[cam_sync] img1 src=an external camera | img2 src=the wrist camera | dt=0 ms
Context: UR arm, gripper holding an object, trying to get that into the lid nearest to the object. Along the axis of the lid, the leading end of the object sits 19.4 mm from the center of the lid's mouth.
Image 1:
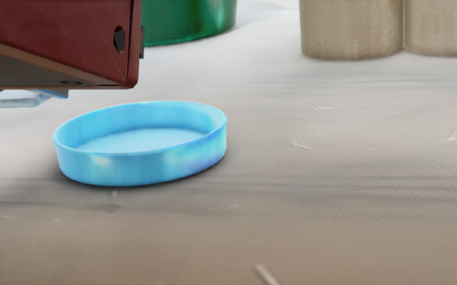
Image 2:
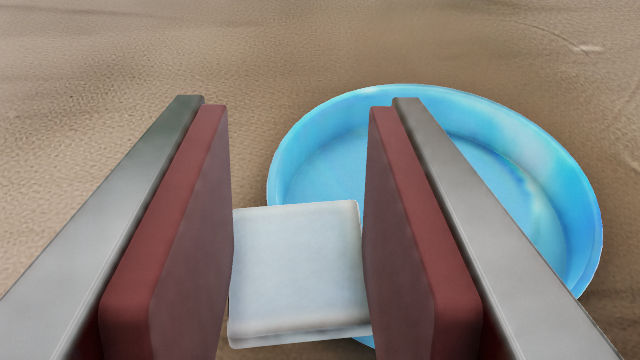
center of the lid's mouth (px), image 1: (140, 124)
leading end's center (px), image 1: (24, 99)
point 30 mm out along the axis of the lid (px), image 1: (131, 47)
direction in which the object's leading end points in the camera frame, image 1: [0.08, 0.95, 0.31]
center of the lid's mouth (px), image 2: (431, 186)
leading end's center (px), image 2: (298, 273)
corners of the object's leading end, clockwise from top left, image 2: (232, 216), (356, 210), (377, 340), (229, 350)
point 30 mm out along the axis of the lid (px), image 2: (462, 69)
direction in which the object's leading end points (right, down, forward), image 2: [-0.02, 0.67, 0.74]
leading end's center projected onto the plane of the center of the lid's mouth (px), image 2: (299, 336)
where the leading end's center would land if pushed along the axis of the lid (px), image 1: (34, 151)
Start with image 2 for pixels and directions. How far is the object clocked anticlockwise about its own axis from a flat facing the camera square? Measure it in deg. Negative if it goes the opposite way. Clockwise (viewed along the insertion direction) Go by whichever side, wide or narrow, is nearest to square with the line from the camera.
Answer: 3
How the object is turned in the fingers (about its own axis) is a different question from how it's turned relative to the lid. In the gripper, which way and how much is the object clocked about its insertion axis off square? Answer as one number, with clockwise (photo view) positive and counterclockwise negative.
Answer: -4°
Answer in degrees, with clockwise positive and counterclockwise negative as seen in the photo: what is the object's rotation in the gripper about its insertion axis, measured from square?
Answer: -4°
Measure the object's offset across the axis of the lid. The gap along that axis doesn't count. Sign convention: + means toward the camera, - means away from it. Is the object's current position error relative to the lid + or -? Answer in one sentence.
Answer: The error is +.
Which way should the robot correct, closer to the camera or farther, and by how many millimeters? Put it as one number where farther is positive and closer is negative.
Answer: +38 mm
